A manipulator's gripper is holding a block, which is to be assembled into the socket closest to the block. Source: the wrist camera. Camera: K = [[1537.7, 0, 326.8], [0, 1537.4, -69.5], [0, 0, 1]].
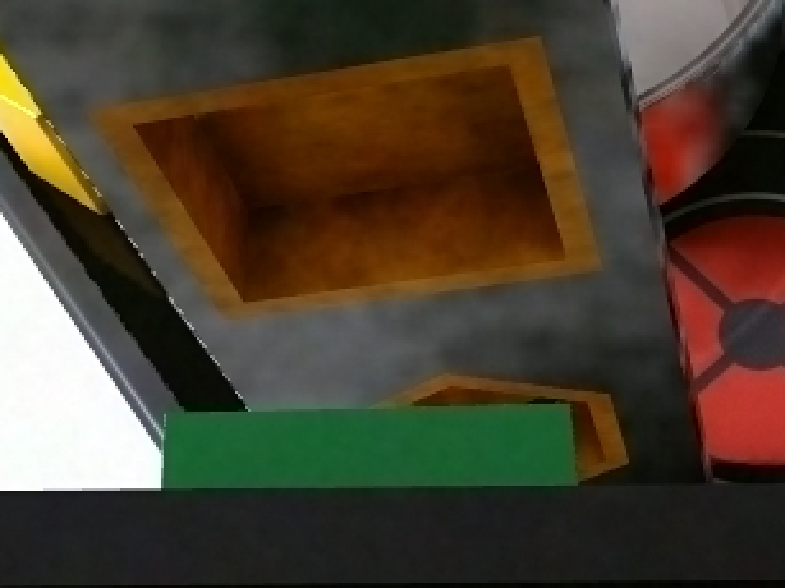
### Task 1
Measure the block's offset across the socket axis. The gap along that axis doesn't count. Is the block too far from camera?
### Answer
Yes
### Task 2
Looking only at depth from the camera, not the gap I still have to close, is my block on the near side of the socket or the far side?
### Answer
It's on the far side.
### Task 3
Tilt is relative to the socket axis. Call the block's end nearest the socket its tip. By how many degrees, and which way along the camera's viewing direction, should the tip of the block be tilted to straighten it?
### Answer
7.4° away from the camera
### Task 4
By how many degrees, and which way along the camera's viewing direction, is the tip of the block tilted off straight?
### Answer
7.4° toward the camera
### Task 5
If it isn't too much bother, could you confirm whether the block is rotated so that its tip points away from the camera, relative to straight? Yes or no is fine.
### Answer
No
